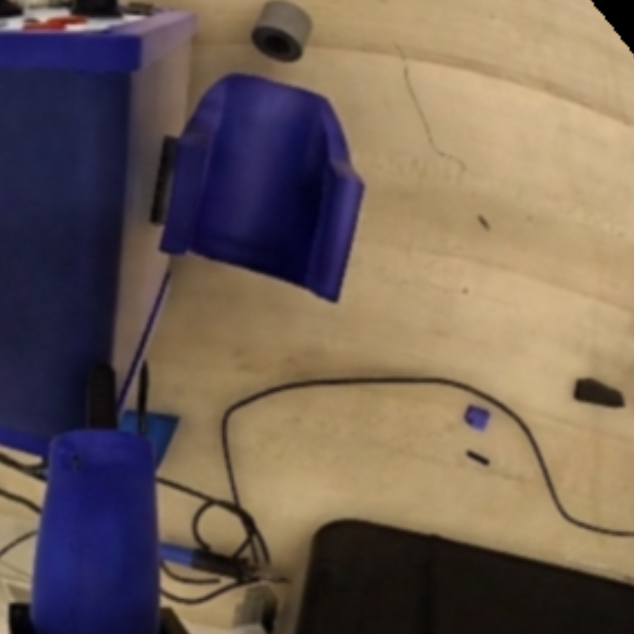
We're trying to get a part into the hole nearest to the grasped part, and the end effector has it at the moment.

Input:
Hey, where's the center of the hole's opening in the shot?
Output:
(276, 44)
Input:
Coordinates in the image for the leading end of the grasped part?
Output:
(102, 365)
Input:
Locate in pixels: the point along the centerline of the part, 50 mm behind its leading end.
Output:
(98, 530)
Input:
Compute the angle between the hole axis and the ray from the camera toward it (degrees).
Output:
49°
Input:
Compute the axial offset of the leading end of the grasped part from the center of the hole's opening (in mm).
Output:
133.1 mm
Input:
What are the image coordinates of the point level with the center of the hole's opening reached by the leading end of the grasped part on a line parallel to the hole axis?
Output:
(252, 43)
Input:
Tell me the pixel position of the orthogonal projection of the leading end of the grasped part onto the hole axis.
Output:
(125, 376)
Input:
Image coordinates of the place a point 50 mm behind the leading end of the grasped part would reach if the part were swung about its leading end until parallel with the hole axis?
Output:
(32, 508)
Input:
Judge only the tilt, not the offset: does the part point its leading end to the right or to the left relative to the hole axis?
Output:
left
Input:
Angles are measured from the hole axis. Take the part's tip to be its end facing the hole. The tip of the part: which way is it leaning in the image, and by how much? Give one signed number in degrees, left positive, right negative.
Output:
24°
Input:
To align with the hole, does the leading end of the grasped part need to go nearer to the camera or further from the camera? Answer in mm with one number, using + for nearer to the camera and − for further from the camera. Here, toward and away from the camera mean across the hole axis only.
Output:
5.6
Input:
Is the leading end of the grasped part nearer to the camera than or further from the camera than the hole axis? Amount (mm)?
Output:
further, 5.6 mm
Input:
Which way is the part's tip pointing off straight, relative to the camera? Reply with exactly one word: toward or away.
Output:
away
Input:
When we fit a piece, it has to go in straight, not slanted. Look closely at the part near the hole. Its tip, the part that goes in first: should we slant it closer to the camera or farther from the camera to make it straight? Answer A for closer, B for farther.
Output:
A
